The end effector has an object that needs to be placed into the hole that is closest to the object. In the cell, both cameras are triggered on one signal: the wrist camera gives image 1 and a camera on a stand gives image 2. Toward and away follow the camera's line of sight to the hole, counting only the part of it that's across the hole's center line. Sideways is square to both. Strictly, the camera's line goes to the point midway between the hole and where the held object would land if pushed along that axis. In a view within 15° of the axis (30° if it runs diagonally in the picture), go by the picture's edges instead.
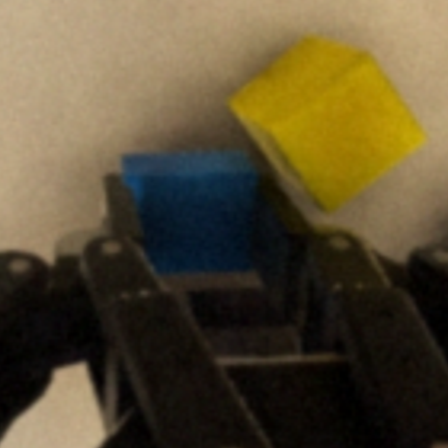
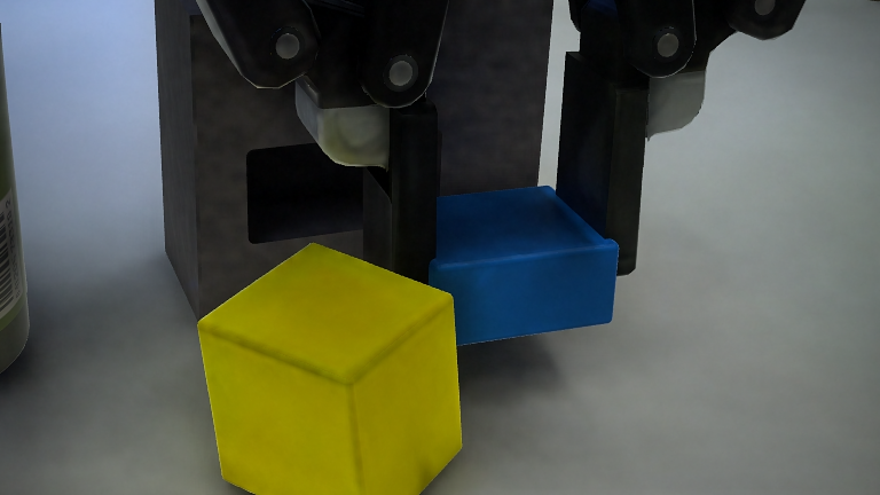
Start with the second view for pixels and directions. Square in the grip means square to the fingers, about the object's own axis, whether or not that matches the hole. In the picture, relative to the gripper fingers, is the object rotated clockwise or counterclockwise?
It's rotated clockwise.
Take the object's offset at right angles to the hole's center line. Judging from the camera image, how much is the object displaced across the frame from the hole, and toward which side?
12.5 mm toward the right
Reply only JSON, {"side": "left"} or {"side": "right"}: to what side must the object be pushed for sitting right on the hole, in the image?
{"side": "left"}
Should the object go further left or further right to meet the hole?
left
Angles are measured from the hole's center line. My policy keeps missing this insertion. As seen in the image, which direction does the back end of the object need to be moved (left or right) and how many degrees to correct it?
Left, 2.4 degrees
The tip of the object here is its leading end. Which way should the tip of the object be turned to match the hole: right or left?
Right
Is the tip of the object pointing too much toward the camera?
No
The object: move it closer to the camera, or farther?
Closer
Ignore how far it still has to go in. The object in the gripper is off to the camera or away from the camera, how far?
Away from the camera, 16.9 mm.
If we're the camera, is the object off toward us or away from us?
away from us
